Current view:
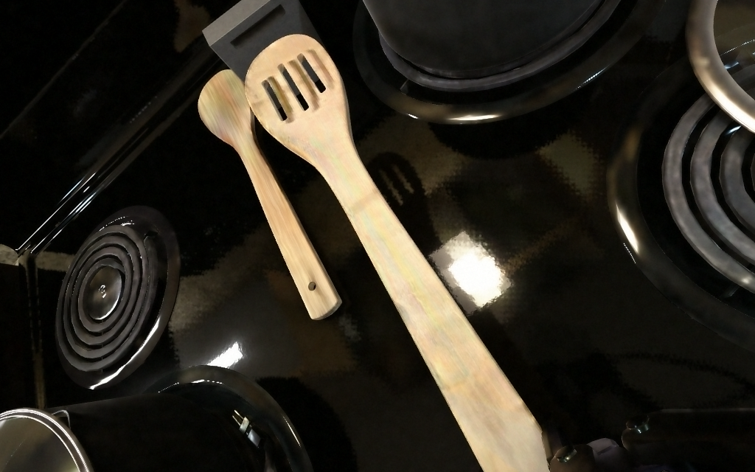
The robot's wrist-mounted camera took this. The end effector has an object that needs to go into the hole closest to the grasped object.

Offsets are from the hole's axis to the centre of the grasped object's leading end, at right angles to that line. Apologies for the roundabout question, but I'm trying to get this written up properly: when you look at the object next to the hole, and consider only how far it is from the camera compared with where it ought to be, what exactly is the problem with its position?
It's too close to the camera
